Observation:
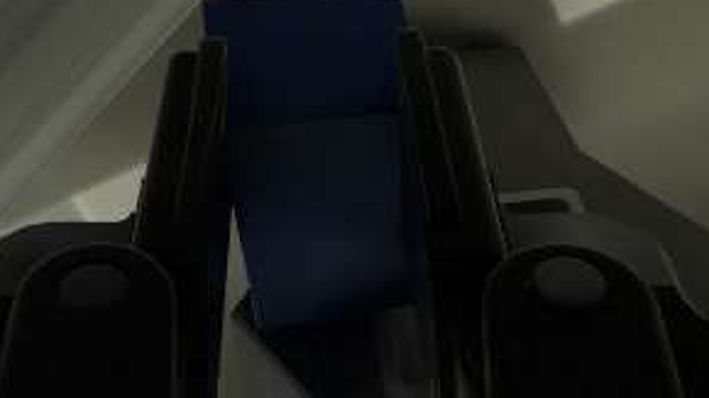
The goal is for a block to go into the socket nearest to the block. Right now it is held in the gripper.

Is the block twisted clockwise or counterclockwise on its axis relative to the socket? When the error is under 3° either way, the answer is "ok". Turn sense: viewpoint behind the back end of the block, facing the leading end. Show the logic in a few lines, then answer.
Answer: Across its leading end, its midline runs from [246, 263] to [413, 238]
Matched to the socket, that would run from [245, 258] to [415, 243]
So it's rolled about 5° counterclockwise
So: Counterclockwise
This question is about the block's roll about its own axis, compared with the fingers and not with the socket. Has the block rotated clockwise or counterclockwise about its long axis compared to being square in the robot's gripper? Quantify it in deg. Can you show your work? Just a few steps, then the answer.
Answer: Across its leading end, its midline runs from [246, 263] to [413, 238]
Square in the fingers, that would run from [245, 254] to [416, 247]
So it's rolled about 9° counterclockwise
So: Counterclockwise, 9°
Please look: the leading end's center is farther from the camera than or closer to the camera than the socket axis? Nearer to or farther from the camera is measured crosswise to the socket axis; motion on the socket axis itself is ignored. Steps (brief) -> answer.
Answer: Leading end at [330, 251], socket at [490, 283]
Gap along the axis ≈ 2.5 mm
Pushed straight in, it lands at [332, 267]
Its miss has a component of 22.7 px farther from the camera
Scale that way ≈ 6.03 px/mm
Offset = 22.7 / 6.03 = 3.8 mm
So: Farther
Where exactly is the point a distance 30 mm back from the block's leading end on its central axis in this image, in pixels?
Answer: [310, 33]
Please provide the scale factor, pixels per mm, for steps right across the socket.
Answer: 8.8
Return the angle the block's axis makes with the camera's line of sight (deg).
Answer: 49°
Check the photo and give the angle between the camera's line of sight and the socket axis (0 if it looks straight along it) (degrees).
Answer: 48°
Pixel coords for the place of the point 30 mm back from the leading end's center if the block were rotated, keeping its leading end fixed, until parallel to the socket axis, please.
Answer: [305, 34]
